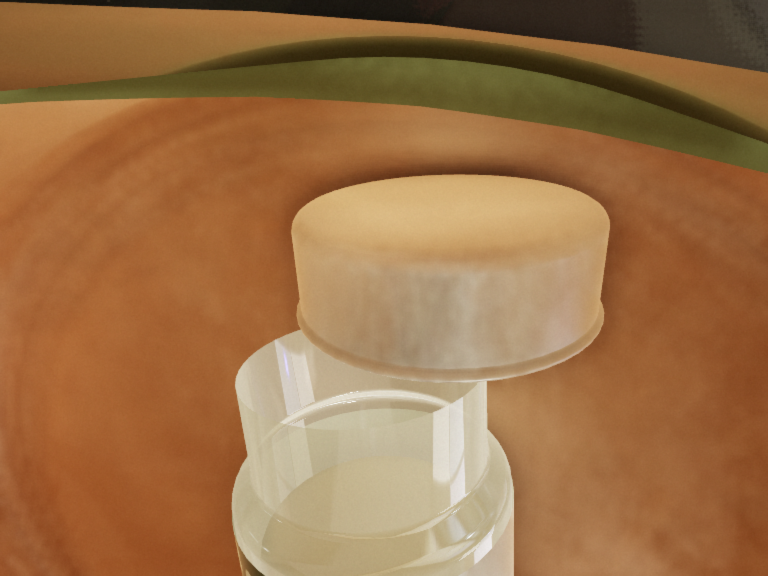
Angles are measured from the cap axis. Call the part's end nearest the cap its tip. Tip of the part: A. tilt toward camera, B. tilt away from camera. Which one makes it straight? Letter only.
A
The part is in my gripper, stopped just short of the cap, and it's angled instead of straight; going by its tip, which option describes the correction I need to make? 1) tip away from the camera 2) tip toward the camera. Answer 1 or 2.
2
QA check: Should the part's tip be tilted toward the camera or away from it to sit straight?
The tip should be tilted 6° toward the camera.
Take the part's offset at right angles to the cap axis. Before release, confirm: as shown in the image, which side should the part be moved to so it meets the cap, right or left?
Right
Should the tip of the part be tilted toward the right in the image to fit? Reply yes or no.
yes
